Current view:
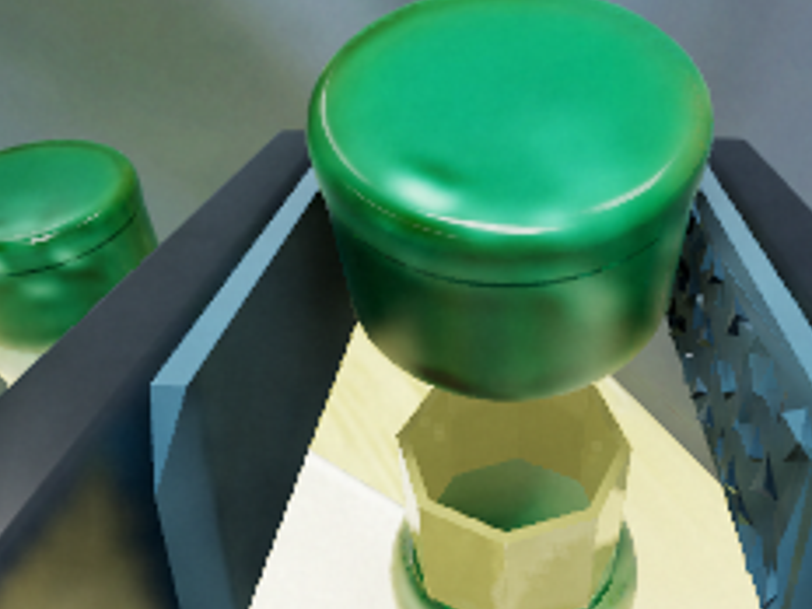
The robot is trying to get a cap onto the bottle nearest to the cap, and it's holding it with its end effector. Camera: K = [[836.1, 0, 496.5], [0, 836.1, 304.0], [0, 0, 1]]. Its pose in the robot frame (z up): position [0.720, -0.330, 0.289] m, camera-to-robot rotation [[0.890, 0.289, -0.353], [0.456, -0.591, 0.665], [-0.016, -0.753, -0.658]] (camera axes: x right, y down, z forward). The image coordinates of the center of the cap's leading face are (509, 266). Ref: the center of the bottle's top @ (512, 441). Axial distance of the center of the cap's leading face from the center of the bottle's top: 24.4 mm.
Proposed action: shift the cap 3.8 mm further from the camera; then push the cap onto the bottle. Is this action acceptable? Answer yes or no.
No. That move goes the wrong way. Swing the cap's top 11 degrees further from the camera, pivoting on its leading end. Move the cap 3.8 mm nearer to the camera. Then guide it straight on.
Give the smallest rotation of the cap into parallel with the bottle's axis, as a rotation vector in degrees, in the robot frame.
[-10, -5, 0]
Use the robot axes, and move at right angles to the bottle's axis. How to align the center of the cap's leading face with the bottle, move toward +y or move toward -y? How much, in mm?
-y, 3.3 mm
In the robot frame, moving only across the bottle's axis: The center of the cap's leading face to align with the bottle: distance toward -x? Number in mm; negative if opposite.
-1.9
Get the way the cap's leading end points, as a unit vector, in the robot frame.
[-0.09, 0.17, -0.98]
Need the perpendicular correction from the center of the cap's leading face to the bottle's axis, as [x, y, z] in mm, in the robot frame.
[1.9, -3.3, 0.0]
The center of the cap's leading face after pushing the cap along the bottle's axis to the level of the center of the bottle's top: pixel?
(511, 417)
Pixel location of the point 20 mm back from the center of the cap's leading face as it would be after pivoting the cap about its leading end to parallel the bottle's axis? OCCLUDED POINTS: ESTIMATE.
(508, 94)
